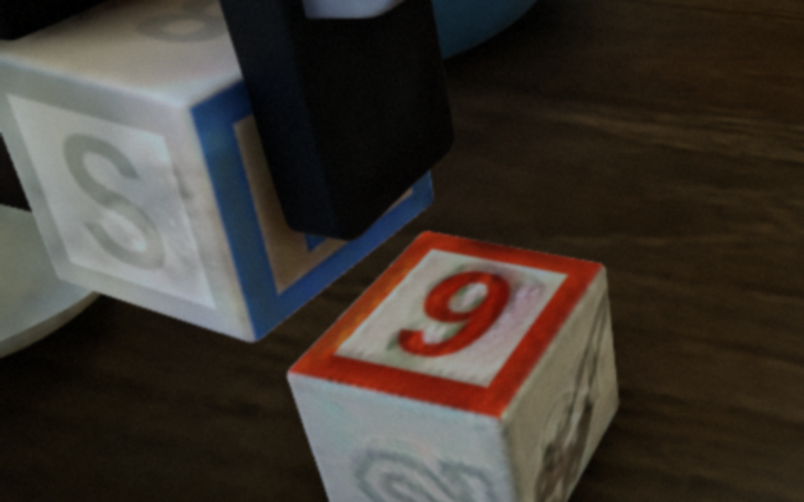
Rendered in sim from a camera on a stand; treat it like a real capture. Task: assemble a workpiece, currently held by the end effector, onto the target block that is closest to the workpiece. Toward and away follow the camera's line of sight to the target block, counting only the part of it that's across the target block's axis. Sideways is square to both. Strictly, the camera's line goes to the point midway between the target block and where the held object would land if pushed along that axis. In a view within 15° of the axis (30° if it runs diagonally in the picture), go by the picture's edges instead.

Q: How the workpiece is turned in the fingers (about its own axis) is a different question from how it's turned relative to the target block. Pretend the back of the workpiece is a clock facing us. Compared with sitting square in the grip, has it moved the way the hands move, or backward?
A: It has moved the way the hands move, 6°.
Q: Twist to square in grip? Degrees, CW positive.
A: -6°
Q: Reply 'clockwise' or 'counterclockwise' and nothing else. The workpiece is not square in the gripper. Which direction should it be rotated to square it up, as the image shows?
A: counterclockwise
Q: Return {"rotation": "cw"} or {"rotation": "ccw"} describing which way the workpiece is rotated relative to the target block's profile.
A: {"rotation": "cw"}
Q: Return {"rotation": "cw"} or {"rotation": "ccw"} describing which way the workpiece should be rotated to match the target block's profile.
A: {"rotation": "ccw"}
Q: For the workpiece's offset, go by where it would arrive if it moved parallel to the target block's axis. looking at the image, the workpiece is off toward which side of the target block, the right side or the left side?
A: the left side
